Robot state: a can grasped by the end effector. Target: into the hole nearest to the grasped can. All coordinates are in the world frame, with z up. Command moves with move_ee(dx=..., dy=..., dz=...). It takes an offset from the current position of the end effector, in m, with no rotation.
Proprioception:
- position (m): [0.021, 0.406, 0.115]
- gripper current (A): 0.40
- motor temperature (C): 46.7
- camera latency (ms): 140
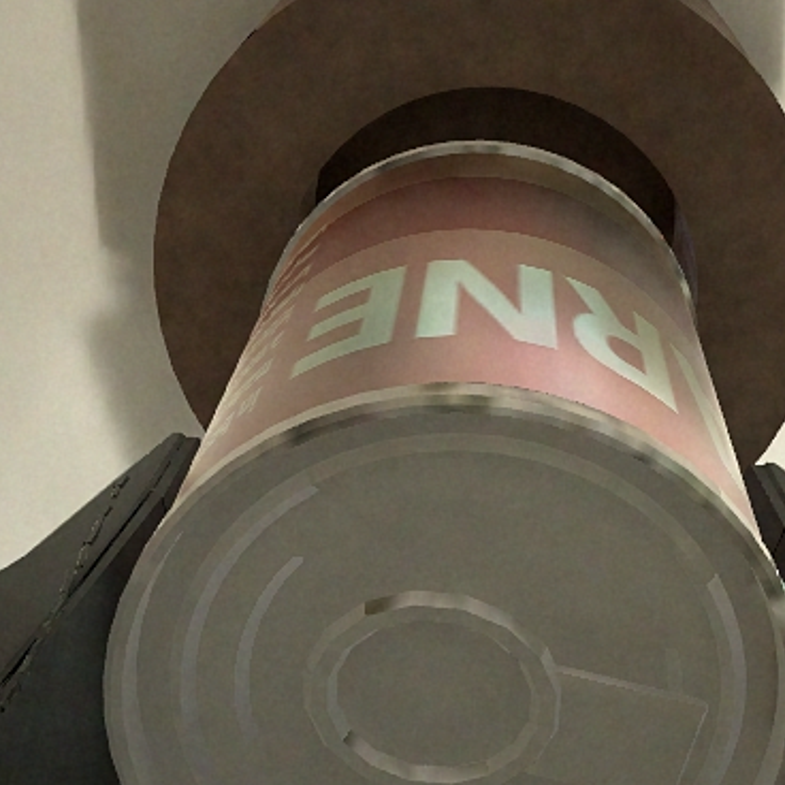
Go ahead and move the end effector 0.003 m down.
move_ee(dx=0.000, dy=0.000, dz=-0.003)
